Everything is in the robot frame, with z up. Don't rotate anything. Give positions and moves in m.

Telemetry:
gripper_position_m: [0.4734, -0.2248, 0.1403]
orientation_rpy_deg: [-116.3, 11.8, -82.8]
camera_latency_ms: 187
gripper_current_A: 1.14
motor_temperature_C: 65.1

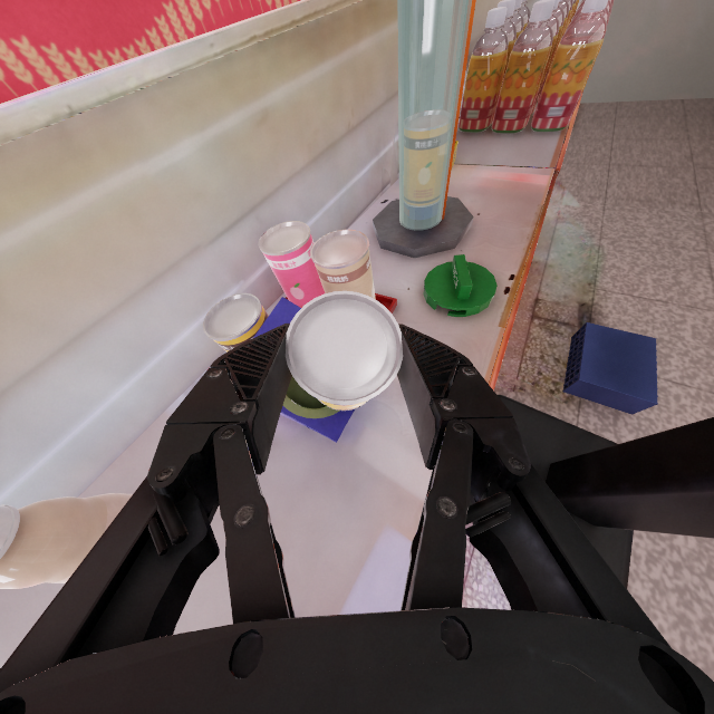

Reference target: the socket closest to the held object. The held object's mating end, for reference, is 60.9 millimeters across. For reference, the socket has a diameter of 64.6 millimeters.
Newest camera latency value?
187 ms
